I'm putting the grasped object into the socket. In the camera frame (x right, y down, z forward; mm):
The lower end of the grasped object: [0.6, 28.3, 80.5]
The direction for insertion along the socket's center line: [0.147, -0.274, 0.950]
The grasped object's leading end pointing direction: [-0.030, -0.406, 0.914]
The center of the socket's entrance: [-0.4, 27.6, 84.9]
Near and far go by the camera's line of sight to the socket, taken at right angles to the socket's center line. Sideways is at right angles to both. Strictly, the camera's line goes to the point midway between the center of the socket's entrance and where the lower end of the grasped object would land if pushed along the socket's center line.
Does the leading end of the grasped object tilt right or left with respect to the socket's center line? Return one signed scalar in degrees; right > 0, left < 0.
-11.5

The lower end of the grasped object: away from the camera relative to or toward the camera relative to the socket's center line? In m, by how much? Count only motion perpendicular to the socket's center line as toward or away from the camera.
0.001 m toward

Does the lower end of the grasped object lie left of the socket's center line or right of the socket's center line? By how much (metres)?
0.001 m right

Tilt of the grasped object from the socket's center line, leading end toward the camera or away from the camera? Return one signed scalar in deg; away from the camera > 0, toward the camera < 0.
-5.7
